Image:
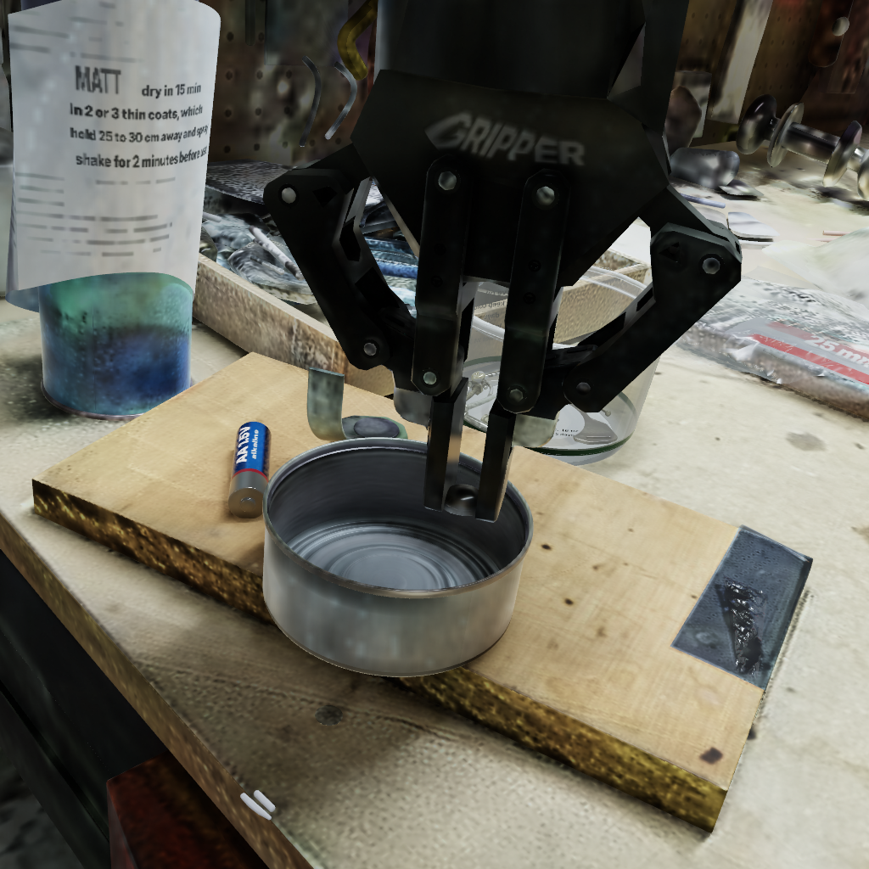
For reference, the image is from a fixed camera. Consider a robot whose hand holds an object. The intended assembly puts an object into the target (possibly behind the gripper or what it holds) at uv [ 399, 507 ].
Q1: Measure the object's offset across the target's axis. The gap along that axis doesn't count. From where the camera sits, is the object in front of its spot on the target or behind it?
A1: in front
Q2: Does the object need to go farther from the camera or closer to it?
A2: Farther from the camera, by 3 mm.
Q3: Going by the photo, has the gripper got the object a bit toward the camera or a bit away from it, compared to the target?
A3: A bit toward the camera, 3 mm.
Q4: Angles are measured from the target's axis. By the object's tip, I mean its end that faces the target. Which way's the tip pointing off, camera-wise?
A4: Toward the camera.
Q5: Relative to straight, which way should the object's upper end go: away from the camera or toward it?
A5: Its upper end should go toward the camera.
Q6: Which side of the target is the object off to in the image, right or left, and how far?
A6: Right, 19 mm
